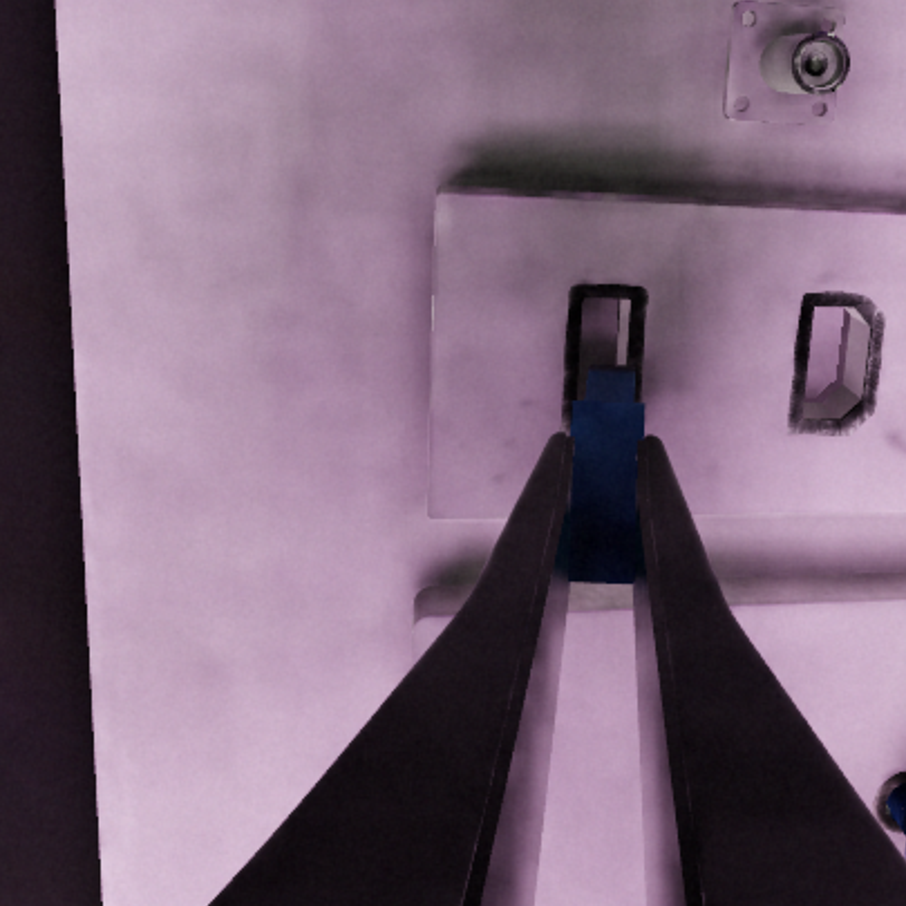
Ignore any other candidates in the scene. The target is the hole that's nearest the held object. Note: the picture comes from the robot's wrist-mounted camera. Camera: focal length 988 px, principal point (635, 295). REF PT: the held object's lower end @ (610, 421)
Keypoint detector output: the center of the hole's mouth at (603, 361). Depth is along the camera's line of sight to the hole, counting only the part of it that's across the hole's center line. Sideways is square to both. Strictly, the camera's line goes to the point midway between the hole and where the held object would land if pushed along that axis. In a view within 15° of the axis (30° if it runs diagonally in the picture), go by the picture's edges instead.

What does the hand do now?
Tilt the held object's back end 16° right and 8° toward the camera, pivoting on its leading end. Twist it 3° clockwise, as seen from its back end. Shift the held object 2.9 mm right and 5.0 mm toward the camera. Then push it straight in.
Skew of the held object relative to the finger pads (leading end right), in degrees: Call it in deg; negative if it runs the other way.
1
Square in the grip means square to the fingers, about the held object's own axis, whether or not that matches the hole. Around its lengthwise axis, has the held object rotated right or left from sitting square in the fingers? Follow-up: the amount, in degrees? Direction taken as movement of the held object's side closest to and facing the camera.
0°
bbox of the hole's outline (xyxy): [574, 297, 632, 423]
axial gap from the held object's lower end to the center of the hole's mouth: 9.8 mm
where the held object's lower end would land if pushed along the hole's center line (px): (600, 398)
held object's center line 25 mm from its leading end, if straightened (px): (645, 494)
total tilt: 18°
